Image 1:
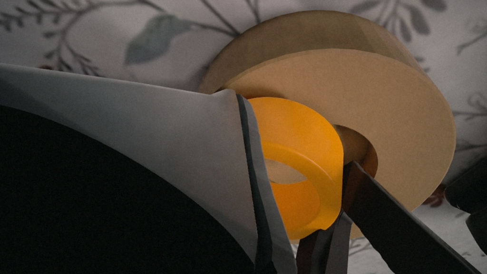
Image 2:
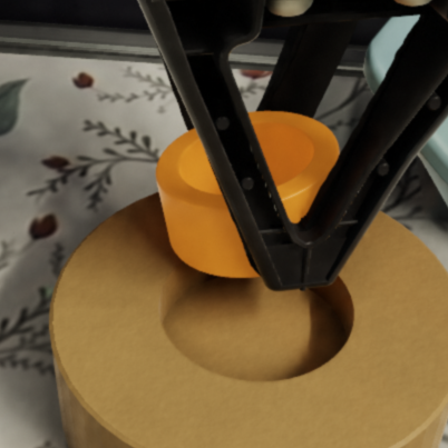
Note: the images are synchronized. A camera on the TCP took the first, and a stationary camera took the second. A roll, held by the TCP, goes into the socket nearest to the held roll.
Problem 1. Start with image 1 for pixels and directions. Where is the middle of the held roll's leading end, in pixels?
(275, 150)
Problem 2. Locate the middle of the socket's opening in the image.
(313, 172)
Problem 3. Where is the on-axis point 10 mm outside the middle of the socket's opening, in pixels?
(318, 195)
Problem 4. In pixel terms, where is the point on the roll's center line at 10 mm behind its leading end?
(268, 175)
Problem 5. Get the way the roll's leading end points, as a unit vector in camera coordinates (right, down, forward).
[0.25, -0.65, 0.72]
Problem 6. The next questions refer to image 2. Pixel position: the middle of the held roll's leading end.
(256, 224)
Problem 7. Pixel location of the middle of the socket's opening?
(255, 306)
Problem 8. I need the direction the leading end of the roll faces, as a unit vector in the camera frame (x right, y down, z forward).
[0.19, 0.77, 0.60]
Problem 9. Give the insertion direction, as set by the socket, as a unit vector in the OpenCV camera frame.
[0.02, 0.70, 0.71]
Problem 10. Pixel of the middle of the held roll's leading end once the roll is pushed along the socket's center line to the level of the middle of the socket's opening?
(254, 242)
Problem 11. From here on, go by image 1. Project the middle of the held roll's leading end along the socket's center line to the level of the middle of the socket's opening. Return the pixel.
(274, 139)
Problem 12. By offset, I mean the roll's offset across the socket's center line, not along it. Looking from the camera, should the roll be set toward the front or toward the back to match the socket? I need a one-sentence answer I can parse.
It should be set toward the back.
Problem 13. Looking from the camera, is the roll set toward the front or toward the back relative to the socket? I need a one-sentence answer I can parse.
It is set toward the front.
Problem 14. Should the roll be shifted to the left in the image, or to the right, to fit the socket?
It should be shifted to the right.
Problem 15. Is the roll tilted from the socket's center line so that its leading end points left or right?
Right
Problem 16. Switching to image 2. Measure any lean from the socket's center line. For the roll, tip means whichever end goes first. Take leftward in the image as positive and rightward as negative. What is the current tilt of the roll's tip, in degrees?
-11°
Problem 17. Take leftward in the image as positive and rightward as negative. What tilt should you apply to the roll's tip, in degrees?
11°
